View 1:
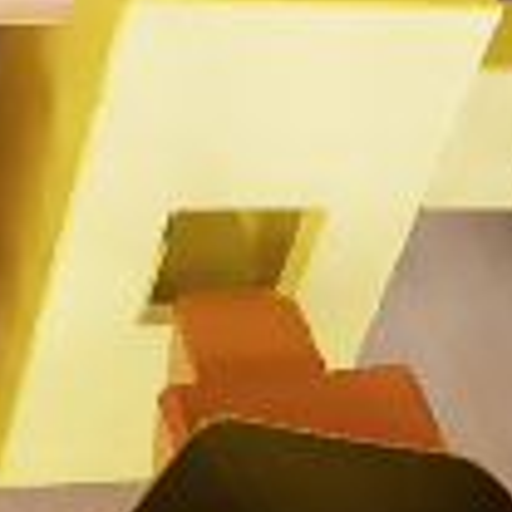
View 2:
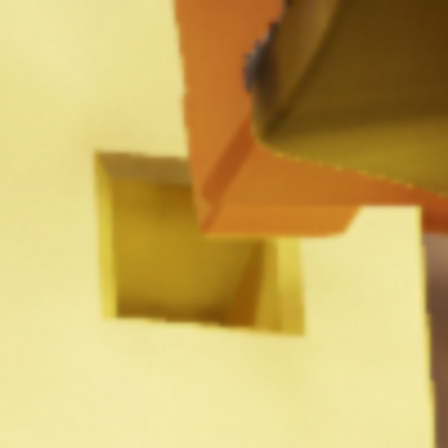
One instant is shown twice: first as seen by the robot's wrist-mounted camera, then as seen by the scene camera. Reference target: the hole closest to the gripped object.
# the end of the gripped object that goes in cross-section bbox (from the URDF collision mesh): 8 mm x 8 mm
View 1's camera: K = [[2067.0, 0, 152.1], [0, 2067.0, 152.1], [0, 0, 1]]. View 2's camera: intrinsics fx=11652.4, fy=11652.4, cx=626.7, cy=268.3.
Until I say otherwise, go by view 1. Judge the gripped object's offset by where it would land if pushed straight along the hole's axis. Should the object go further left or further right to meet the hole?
right
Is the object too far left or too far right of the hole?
left
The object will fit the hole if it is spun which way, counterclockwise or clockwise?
clockwise
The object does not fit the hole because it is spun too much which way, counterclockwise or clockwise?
counterclockwise
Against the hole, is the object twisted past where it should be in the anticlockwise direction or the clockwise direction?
anticlockwise
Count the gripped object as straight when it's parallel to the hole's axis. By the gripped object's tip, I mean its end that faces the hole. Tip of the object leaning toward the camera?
No
